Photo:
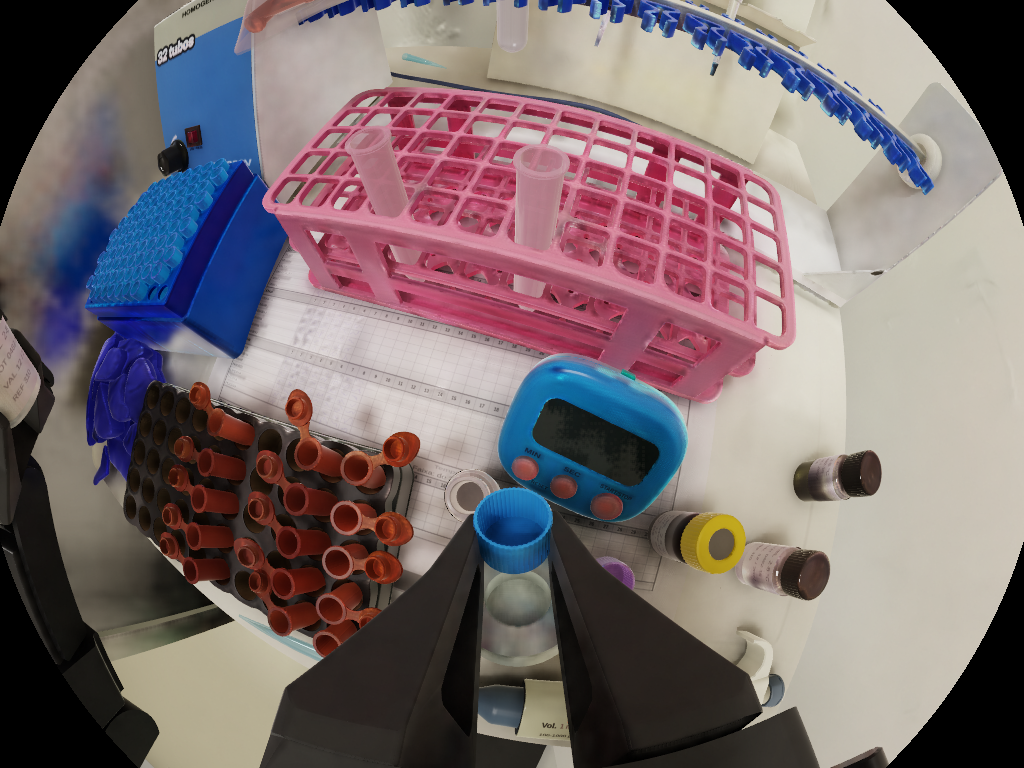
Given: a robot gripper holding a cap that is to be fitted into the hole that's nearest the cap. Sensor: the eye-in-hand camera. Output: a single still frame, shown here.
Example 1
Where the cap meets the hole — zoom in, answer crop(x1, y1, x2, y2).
crop(440, 480, 600, 640)
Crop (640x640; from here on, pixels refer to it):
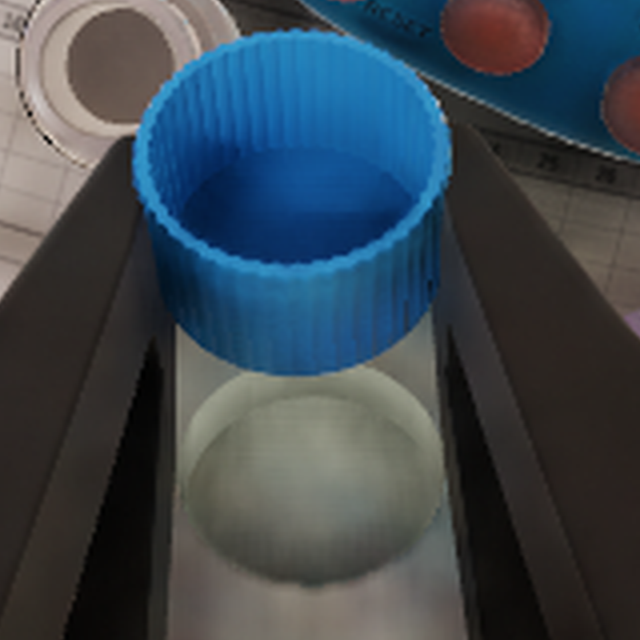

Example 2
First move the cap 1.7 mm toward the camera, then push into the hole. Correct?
Yes. It's already straight, so go ahead.

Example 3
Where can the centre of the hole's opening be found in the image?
[310, 467]

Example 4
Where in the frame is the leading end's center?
[299, 259]

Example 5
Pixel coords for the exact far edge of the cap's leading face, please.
[294, 146]

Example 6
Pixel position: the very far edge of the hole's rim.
[305, 356]

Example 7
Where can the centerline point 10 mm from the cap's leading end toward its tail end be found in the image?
[293, 181]

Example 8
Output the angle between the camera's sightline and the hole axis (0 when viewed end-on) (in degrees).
25

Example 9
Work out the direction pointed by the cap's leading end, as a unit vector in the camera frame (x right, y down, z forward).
[0.04, 0.84, 0.53]

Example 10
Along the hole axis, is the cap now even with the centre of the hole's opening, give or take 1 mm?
no

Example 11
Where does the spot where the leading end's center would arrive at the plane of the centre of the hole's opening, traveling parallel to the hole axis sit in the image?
[307, 451]

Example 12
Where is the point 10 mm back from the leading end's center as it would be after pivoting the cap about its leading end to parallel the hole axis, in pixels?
[296, 180]
